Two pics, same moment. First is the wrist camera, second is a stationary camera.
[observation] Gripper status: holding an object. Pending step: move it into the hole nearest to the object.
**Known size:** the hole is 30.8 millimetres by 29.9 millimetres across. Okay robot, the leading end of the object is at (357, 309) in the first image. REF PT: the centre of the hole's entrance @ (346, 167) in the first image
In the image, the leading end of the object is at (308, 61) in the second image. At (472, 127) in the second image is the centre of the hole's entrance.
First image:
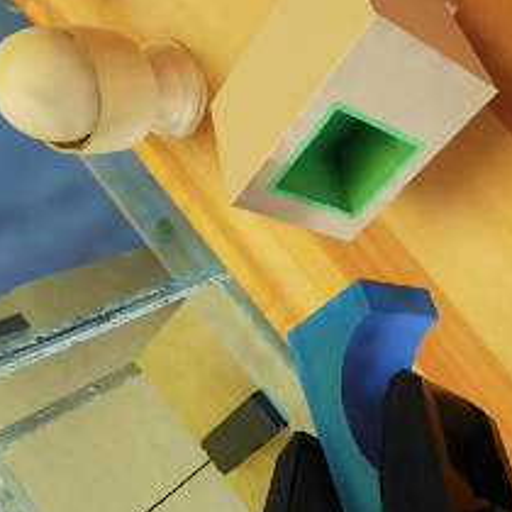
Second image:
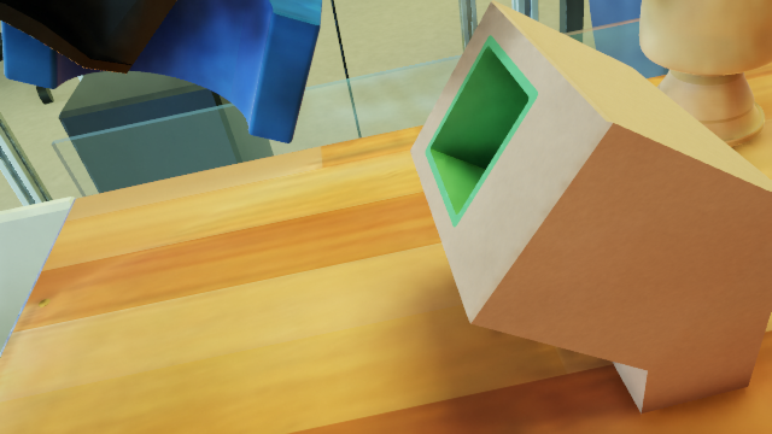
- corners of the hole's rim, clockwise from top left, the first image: (337, 108), (418, 147), (354, 214), (273, 187)
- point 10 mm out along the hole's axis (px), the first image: (355, 192)
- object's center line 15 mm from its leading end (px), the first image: (376, 359)
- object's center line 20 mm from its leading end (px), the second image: (221, 38)
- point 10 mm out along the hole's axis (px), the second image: (434, 112)
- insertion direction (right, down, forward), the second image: [0.89, 0.28, 0.35]
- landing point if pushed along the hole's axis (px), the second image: (445, 115)
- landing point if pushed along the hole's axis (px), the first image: (327, 210)
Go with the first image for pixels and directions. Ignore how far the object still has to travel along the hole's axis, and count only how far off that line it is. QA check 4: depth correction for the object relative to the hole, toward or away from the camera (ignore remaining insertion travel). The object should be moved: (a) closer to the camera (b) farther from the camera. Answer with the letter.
a
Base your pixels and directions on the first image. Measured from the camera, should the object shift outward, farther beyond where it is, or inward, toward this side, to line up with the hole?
Inward
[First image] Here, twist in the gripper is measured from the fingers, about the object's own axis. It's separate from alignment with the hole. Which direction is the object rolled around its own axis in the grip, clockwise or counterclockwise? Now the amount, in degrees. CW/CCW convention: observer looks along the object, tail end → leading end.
0°
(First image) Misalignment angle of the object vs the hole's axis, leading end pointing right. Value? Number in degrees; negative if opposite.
-3
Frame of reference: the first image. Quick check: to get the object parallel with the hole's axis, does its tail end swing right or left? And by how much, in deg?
3° left
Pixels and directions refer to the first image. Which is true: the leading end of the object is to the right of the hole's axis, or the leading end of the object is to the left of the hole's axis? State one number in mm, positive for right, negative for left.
-9.3
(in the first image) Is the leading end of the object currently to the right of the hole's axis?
no
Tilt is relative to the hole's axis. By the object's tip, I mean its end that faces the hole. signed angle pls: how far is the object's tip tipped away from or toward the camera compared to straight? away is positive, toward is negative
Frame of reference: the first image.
-9°
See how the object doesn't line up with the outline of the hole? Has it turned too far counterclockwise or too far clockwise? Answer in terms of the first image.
clockwise
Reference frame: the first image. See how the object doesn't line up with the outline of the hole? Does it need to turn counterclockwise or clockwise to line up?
counterclockwise
